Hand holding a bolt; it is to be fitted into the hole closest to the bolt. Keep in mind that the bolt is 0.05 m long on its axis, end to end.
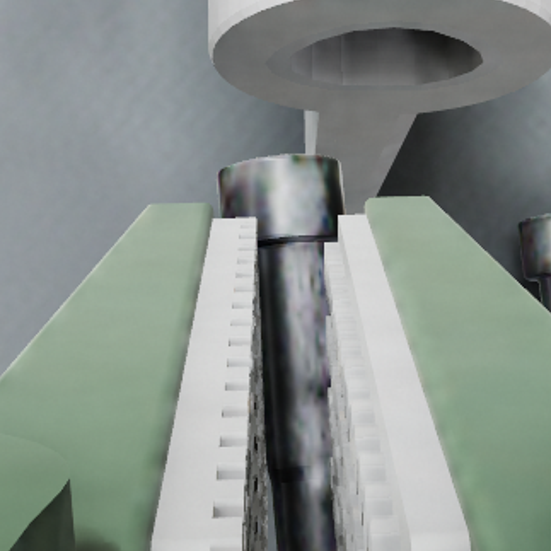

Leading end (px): (278, 162)
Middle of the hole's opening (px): (386, 57)
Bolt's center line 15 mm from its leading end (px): (297, 364)
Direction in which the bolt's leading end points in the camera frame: [-0.10, -0.99, 0.06]
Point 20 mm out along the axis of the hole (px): (392, 321)
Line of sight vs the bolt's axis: 77 degrees
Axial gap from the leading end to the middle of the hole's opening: 7.9 mm
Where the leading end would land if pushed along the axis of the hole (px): (276, 59)
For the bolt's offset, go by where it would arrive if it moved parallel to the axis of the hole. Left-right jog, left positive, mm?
-8.1 mm
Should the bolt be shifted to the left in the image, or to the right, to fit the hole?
It should be shifted to the right.
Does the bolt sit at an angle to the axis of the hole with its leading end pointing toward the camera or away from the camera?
Toward
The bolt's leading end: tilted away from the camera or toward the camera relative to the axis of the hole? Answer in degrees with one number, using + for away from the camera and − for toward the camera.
-5
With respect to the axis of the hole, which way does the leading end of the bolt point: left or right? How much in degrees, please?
Left, 4 degrees
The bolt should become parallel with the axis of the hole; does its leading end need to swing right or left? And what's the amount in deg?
Right, 4 degrees
